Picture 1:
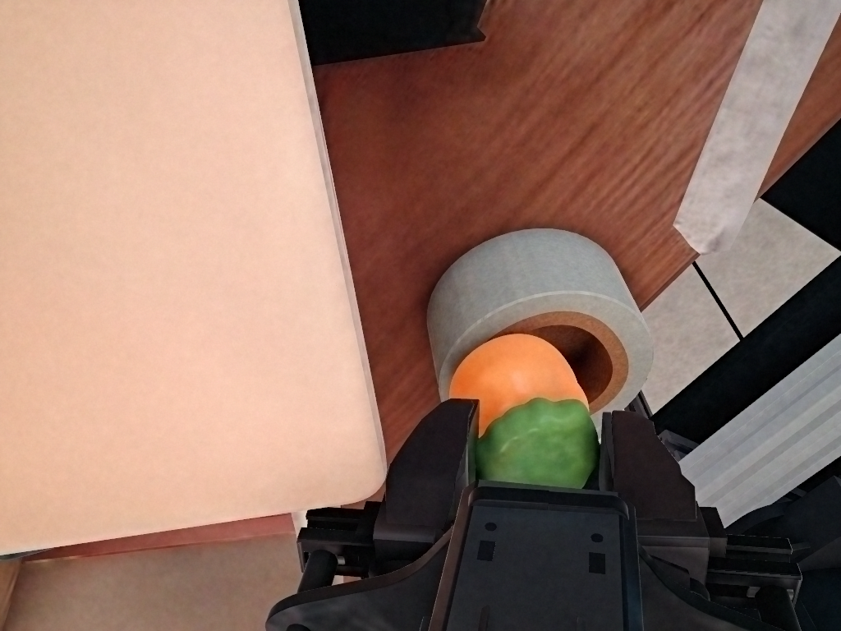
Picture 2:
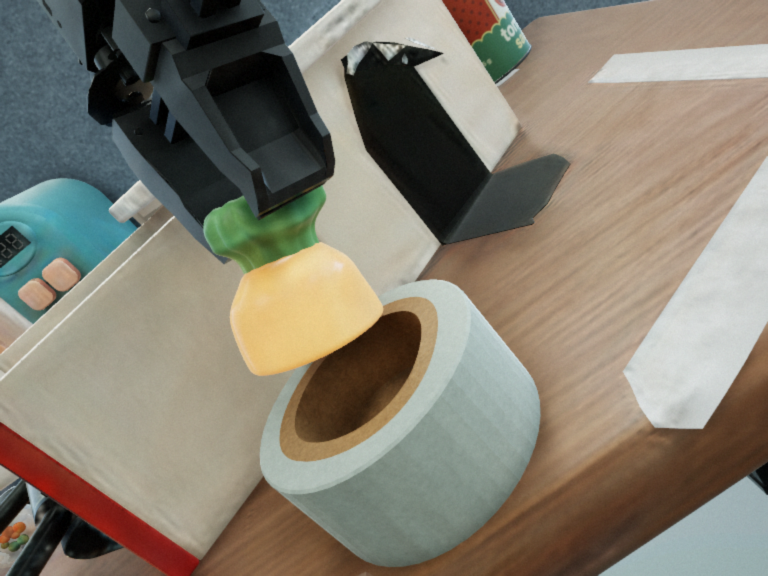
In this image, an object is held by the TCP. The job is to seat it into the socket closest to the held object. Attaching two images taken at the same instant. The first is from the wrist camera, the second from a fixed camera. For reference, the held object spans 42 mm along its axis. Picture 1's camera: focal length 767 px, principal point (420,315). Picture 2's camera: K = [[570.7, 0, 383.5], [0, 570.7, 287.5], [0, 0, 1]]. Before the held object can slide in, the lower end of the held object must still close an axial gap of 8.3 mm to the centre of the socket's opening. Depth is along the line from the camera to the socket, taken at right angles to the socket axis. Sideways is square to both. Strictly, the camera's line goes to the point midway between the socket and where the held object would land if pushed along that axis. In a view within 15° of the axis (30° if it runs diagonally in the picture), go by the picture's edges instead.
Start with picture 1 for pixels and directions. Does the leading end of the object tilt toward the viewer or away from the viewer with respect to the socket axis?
away
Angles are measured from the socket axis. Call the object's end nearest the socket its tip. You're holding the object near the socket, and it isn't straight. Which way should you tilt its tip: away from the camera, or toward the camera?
toward
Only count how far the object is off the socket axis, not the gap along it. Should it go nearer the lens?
No
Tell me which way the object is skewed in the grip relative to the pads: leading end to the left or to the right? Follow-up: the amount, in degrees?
10.0 degrees left
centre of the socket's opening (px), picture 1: (546,376)
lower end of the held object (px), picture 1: (514,393)
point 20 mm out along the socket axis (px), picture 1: (563,426)
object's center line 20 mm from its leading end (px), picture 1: (526,426)
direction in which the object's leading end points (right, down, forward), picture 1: [-0.04, -0.34, 0.94]
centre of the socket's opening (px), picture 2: (357,372)
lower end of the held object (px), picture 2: (320,341)
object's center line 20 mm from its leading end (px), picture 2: (287,273)
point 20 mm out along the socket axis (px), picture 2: (305,319)
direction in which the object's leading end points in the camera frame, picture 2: [0.41, 0.90, 0.17]
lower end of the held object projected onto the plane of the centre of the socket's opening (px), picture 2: (340,361)
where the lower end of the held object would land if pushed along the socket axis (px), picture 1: (508,373)
